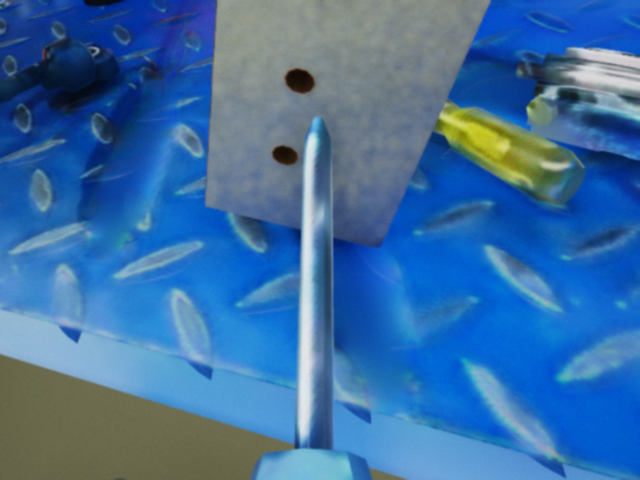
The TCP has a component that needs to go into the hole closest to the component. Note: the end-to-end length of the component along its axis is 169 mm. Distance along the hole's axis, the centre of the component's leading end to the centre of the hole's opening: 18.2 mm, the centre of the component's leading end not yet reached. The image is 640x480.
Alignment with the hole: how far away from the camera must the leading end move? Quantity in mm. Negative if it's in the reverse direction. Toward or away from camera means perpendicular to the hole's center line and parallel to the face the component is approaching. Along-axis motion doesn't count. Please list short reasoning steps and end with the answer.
Leading end at [318, 119], hole at [299, 81]
Gap along the axis ≈ 18.2 mm
Pushed straight in, it lands at [328, 76]
Its miss has a component of 12.9 px towards the camera
Scale that way ≈ 3.59 px/mm
Offset = 12.9 / 3.59 = 3.6 mm
Final answer: +3.6

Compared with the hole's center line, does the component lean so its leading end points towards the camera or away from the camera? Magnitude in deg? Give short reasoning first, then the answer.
If it were straight, the component would be seen about 36° from end-on
It's seen about 44° from end-on
Its back end leans 44 - 36 = 8° away from the camera, so its leading end points towards the camera
Final answer: Towards, 8°
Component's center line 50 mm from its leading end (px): [317, 328]
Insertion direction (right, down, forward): [0.14, -0.73, 0.67]
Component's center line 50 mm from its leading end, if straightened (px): [273, 302]
